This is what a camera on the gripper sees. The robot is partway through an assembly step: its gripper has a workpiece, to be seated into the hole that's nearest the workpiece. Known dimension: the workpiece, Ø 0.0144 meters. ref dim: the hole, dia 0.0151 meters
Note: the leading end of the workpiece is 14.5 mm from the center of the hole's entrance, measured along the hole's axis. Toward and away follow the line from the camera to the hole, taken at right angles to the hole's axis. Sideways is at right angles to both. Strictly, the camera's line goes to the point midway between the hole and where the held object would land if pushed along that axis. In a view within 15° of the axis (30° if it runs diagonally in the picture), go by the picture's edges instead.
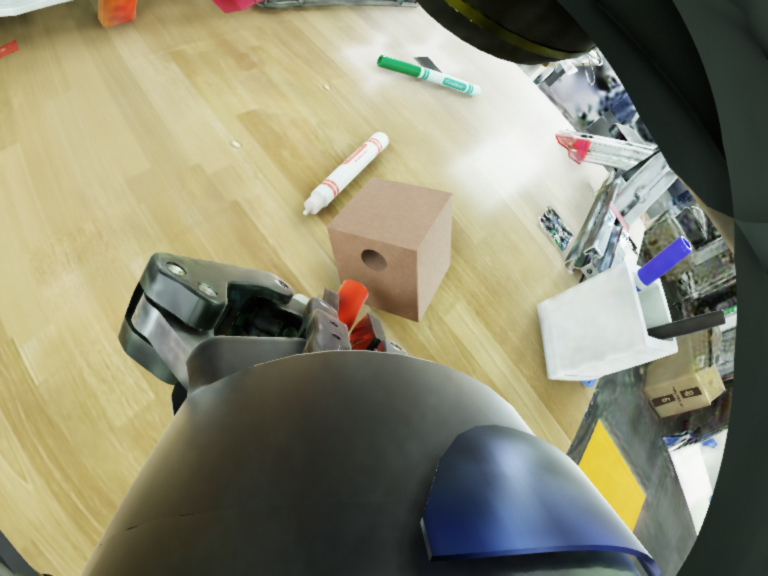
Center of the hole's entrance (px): (373, 260)
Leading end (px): (356, 288)
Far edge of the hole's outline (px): (368, 267)
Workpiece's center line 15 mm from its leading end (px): (343, 311)
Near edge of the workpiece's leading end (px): (360, 283)
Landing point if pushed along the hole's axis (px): (369, 269)
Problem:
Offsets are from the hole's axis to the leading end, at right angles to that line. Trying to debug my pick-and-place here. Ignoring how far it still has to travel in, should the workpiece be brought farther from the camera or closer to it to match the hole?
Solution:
Closer
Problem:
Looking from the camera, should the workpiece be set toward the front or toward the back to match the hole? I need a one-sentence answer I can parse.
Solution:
It should be set toward the front.
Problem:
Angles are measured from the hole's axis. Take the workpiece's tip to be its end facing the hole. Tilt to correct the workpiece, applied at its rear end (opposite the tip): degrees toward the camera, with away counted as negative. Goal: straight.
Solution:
6°
